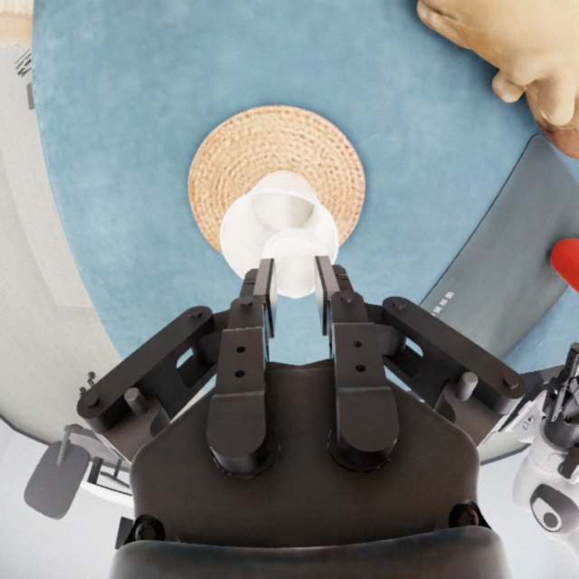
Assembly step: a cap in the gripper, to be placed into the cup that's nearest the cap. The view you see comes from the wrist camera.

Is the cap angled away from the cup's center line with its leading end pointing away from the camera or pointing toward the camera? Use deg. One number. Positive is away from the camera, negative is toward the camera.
7

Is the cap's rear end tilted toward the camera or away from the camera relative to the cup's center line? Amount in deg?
7° toward

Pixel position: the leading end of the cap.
[294, 258]

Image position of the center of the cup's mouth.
[278, 246]

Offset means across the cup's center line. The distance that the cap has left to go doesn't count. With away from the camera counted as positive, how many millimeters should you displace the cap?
-3.7 mm

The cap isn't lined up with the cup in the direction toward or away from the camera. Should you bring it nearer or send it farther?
Nearer

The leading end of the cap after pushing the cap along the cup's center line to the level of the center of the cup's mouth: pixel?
[294, 251]
